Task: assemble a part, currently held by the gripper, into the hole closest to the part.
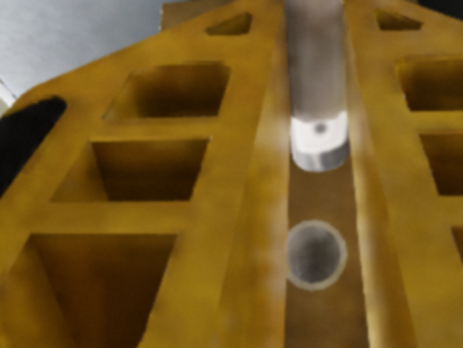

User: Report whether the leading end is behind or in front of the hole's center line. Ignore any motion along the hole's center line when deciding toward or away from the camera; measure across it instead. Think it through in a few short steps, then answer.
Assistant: Leading end at [321, 160], hole at [313, 253]
Gap along the axis ≈ 31.1 mm
Pushed straight in, it lands at [329, 271]
Its miss has a component of 19.1 px toward the viewer
Scale that way ≈ 6.47 px/mm
Offset = 19.1 / 6.47 = 3.0 mm
Answer: In front
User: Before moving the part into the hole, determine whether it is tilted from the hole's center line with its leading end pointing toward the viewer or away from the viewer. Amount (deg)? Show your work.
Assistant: Leading end at [321, 160]
20 mm back along its center line: [316, 47]
If it were straight, that would be at [315, 69]
The difference has a component of 23.1 px away from the viewer
At about 6.1 px/mm, that's 23.1 / 6.1 = 3.8 mm
Its back end leans asin(3.8 / 20) = 11° that way, so its leading end points toward the viewer
Answer: Toward, 11 degrees
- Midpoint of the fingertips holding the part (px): [315, 19]
